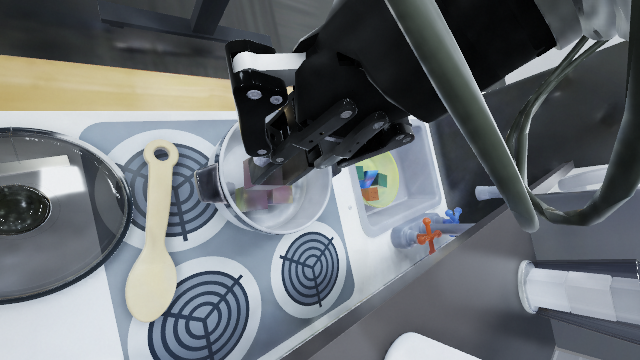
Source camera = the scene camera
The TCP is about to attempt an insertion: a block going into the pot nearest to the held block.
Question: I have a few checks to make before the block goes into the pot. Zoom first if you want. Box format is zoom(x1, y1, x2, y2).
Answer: zoom(90, 10, 440, 360)
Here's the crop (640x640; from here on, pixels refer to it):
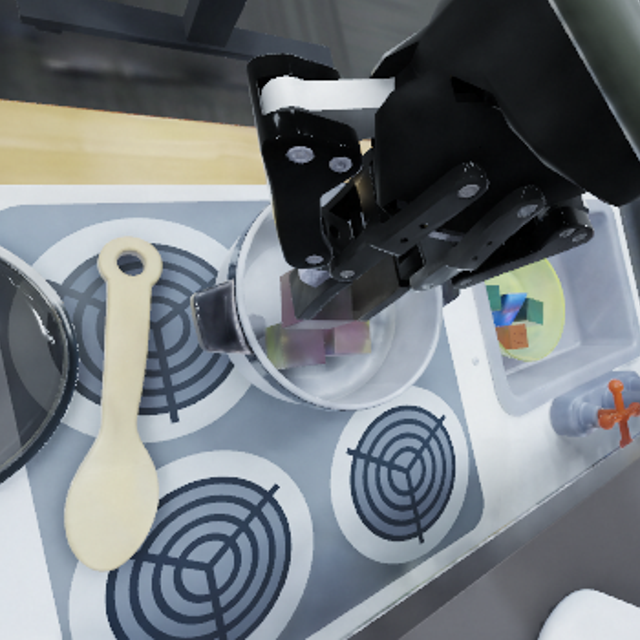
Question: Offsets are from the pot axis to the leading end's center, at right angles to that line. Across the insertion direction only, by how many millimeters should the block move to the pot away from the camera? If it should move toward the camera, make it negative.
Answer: +32.3 mm
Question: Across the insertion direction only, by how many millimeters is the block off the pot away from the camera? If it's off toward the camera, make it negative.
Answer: -32.3 mm
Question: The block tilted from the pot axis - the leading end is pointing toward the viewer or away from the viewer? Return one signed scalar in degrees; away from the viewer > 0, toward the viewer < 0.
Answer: -1.6
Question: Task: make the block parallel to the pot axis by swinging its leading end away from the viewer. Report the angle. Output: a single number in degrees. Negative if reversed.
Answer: +1.6
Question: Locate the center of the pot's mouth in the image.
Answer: (355,292)
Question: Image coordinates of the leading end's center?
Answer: (305,303)
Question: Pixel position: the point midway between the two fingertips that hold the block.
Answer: (328,300)
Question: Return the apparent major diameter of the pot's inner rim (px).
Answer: 222
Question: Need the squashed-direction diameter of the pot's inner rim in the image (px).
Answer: 190
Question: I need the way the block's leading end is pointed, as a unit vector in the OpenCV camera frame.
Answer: [-0.62, 0.17, 0.77]
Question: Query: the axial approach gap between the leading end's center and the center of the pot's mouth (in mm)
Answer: 5.7
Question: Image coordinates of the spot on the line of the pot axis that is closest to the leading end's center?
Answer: (361,290)
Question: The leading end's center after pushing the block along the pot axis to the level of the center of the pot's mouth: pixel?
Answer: (300,304)
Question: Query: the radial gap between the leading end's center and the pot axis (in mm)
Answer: 32.5
